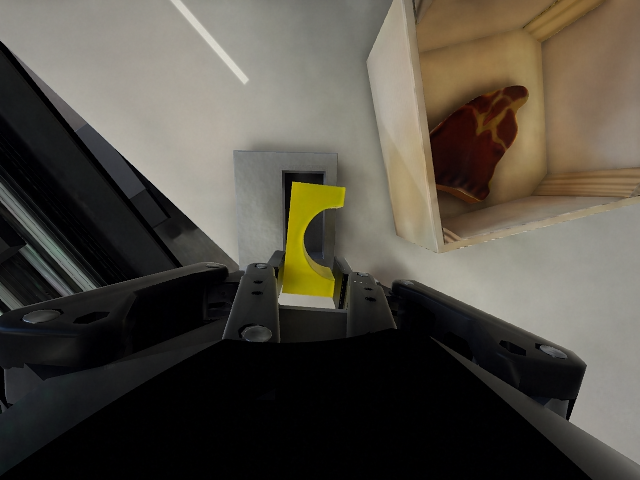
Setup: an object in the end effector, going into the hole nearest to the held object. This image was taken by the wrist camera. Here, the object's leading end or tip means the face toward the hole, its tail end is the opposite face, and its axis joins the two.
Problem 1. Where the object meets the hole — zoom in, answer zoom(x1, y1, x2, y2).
zoom(180, 120, 410, 350)
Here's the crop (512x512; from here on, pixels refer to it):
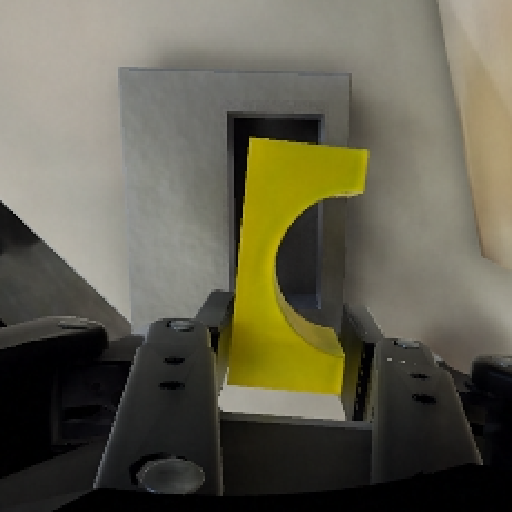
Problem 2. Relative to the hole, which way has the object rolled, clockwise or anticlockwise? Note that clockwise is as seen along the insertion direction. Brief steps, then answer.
Across its leading end, its midline runs from (247, 254) to (340, 263)
Matched to the hole, that would run from (247, 258) to (340, 259)
So it's rolled about 6° clockwise
Answer: clockwise
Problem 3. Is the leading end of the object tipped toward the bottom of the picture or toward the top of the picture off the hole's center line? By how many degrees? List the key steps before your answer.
Leading end at (294, 258)
30 mm back along its center line: (296, 269)
If it were straight, that would be at (296, 280)
The difference has a component of 11.0 px toward the top of the picture
At about 3.96 px/mm, that's 11.0 / 3.96 = 2.8 mm
Its tail end leans asin(2.8 / 30) = 5° that way, so its leading end points toward the bottom of the picture
Answer: 5° down
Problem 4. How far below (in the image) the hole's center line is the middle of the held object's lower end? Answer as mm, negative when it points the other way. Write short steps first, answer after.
Leading end at (294, 258), hole at (275, 214)
Gap along the axis ≈ 8.0 mm
Pushed straight in, it lands at (293, 254)
Its miss has a component of 39.5 px toward the bottom of the picture
Scale that way ≈ 3.13 px/mm
Offset = 39.5 / 3.13 = 12.6 mm
Answer: 12.6
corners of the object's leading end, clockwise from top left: (257, 152), (351, 163), (329, 359), (238, 351)
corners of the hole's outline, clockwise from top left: (226, 111), (324, 113), (320, 309), (229, 309)
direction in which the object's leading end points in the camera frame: [-0.05, -0.10, 0.99]
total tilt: 5°
